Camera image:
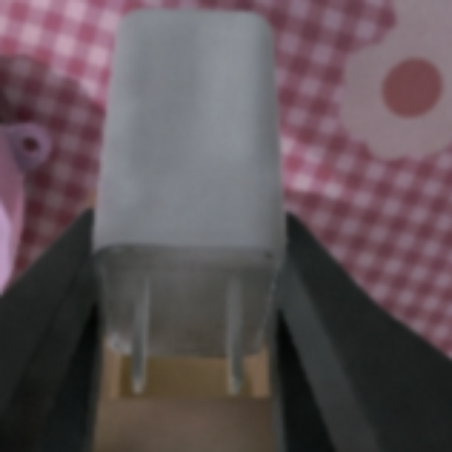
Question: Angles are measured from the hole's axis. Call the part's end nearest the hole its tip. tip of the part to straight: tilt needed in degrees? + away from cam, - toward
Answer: -30°
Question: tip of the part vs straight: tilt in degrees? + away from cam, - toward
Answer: +30°
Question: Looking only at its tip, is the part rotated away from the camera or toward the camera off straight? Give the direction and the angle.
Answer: Away from the camera, 30°
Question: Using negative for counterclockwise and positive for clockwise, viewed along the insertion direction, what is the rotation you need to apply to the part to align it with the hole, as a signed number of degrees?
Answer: -2°
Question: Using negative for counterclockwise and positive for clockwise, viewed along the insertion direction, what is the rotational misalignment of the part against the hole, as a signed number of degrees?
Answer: +2°
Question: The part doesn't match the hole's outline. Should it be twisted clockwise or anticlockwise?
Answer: anticlockwise
